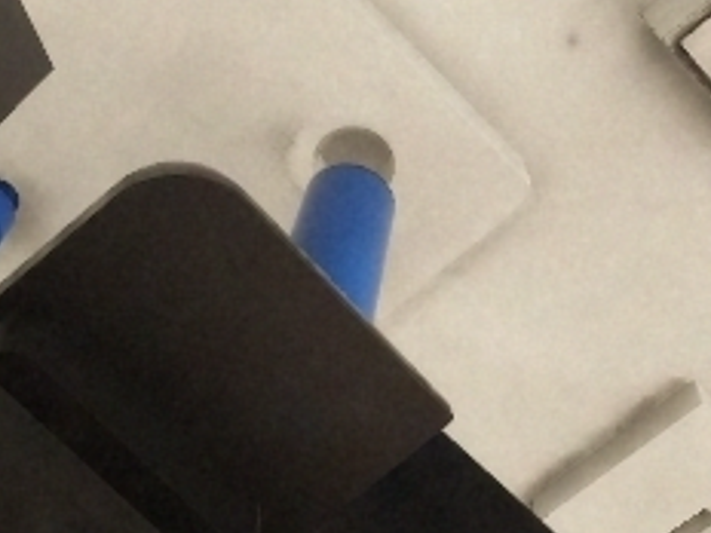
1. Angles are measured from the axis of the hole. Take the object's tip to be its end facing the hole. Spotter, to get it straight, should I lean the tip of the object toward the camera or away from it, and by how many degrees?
Away from the camera, 7°
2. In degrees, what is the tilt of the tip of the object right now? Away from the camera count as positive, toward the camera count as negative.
-7°
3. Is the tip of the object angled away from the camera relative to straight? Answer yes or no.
no
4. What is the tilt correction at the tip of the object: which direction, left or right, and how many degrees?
Left, 5°
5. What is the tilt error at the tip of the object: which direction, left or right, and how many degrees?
Right, 5°
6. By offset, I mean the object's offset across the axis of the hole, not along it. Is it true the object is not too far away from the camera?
Yes
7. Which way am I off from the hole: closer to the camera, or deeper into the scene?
Closer to the camera.
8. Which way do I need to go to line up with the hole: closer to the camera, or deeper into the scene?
Deeper into the scene.
